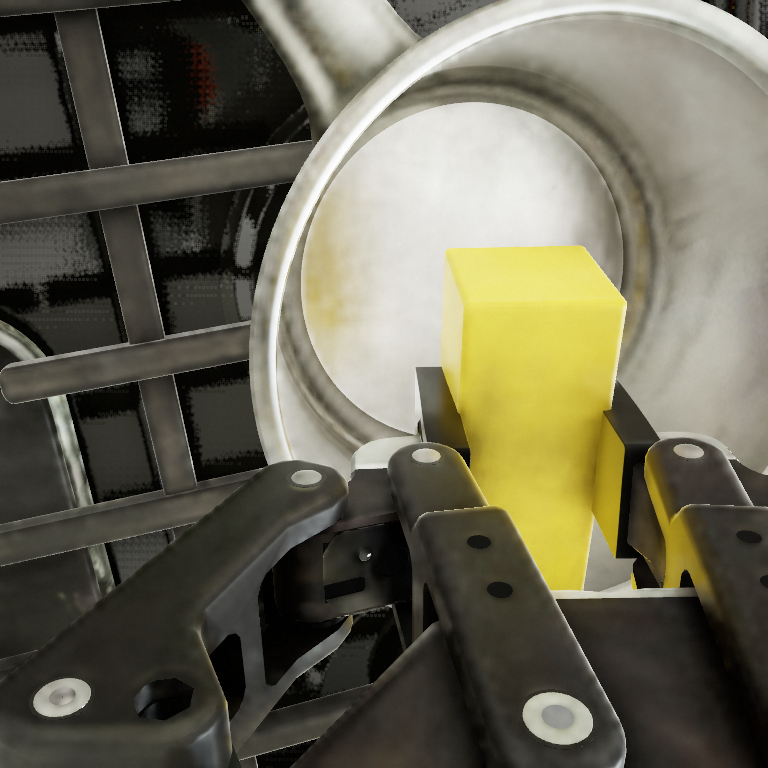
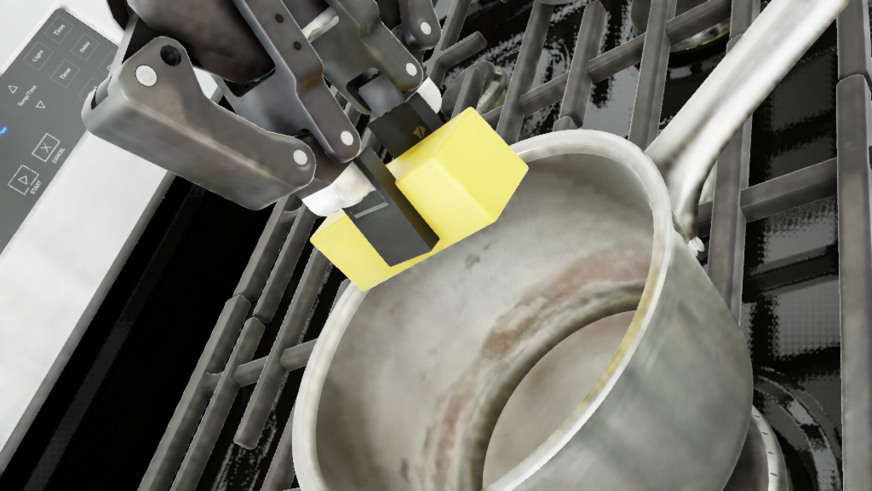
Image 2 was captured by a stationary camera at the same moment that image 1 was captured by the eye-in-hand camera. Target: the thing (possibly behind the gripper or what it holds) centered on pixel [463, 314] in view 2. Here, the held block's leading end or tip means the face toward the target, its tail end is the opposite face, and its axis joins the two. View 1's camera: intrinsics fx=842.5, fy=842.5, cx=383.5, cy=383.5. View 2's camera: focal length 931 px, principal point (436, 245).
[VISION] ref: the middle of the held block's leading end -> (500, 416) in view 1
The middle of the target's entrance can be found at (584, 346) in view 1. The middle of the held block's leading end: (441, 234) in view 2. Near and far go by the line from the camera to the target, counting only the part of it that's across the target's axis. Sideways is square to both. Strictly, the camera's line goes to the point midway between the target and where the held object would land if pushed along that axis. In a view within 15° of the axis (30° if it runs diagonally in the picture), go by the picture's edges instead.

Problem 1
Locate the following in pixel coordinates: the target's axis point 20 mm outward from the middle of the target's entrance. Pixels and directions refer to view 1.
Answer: (629, 375)
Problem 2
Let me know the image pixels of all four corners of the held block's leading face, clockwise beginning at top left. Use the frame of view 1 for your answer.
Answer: (443, 245), (584, 243), (546, 554), (431, 558)
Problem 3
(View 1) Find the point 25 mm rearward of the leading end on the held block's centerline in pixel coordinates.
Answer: (524, 485)
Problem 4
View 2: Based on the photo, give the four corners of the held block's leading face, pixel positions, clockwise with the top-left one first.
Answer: (397, 244), (531, 167), (496, 222), (362, 293)
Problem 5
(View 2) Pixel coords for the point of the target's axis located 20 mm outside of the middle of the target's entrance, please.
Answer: (421, 279)
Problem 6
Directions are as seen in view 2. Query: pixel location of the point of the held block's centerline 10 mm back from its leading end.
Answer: (421, 214)
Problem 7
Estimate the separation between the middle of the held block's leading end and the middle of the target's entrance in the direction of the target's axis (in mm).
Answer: 13.1 mm
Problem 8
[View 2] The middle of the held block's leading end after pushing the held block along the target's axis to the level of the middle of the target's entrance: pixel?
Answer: (466, 257)
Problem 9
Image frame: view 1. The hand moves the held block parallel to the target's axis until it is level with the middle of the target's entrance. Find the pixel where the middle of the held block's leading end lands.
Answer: (478, 395)
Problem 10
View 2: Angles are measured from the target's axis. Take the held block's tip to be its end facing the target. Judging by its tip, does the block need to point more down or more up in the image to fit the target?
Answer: up
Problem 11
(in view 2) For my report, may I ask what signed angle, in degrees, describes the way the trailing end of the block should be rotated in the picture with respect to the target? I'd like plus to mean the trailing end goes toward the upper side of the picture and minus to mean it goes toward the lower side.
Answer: -4°
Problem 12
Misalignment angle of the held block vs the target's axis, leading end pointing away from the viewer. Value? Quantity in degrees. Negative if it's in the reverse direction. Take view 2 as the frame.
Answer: -14
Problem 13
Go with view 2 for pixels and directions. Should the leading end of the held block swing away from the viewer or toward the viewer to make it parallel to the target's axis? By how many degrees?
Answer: Away, 14 degrees
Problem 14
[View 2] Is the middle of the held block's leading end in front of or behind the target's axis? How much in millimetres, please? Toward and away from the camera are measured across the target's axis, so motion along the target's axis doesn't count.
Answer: Behind, 22.6 mm
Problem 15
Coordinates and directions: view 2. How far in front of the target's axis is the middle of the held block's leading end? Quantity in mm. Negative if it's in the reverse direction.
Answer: -22.6
